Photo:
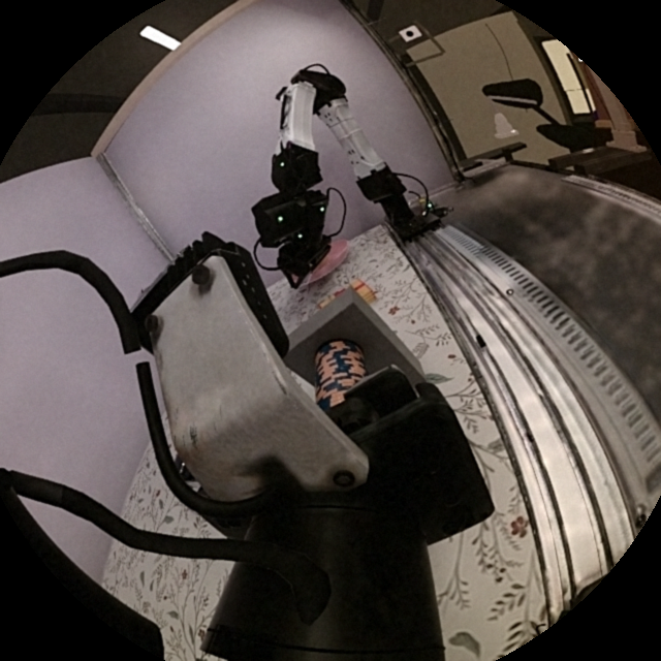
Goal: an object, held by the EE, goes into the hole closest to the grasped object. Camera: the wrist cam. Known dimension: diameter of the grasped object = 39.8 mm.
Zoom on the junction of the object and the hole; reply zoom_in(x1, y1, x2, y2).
zoom_in(270, 310, 390, 430)
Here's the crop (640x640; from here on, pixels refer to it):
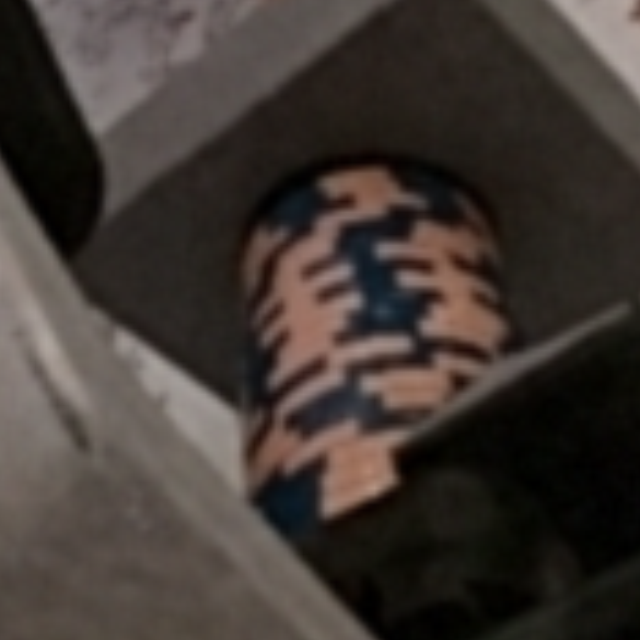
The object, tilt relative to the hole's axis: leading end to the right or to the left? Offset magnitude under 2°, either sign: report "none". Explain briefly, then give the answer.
Leading end at (371, 283)
30 mm back along its center line: (390, 407)
If it were straight, that would be at (374, 433)
The difference has a component of 16.7 px to the right
At about 7.45 px/mm, that's 16.7 / 7.45 = 2.2 mm
Its rear end leans asin(2.2 / 30) = 4° that way, so its leading end points to the left
So: left
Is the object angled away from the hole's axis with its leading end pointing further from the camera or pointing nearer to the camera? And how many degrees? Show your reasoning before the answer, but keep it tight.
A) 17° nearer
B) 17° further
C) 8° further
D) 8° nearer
If it were straight, the object would be seen about 42° from end-on
It's seen about 34° from end-on
Its rear end leans 42 - 34 = 8° nearer to the camera, so its leading end points further from the camera
So: C
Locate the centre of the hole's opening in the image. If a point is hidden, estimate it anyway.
(371, 258)
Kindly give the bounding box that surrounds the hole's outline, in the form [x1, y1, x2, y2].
[239, 151, 502, 351]
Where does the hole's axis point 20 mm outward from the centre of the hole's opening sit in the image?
(373, 350)
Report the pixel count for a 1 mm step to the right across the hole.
6.4
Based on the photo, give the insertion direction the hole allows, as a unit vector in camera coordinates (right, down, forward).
[0.01, -0.58, 0.82]
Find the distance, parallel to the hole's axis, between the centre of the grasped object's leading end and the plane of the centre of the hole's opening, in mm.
6.0 mm
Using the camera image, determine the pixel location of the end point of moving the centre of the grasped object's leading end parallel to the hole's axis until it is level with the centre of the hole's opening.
(370, 257)
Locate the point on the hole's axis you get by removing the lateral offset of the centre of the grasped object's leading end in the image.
(372, 284)
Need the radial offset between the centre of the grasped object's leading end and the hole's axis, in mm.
0.2 mm
